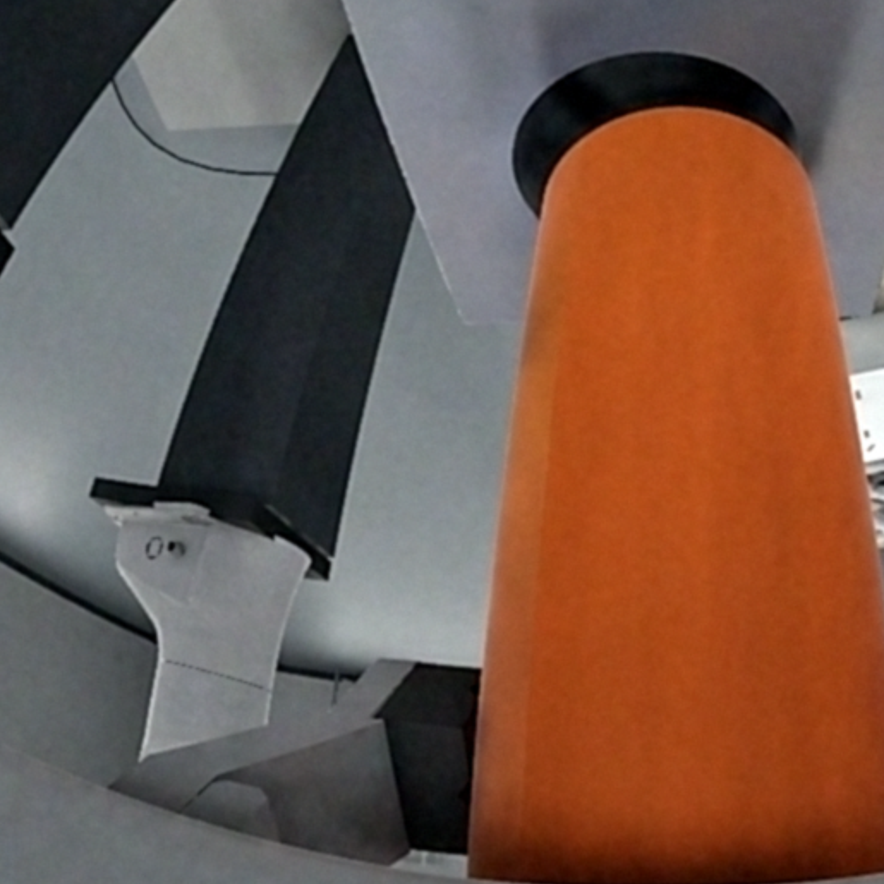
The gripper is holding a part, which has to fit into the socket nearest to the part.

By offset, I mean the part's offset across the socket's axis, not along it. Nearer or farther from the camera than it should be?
farther
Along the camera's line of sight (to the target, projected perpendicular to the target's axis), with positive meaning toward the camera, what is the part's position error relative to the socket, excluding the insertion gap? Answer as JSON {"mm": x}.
{"mm": -4.2}
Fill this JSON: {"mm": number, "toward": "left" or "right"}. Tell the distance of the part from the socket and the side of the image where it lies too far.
{"mm": 3.7, "toward": "right"}
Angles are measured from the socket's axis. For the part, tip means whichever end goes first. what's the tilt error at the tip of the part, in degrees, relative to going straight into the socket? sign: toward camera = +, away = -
-4°
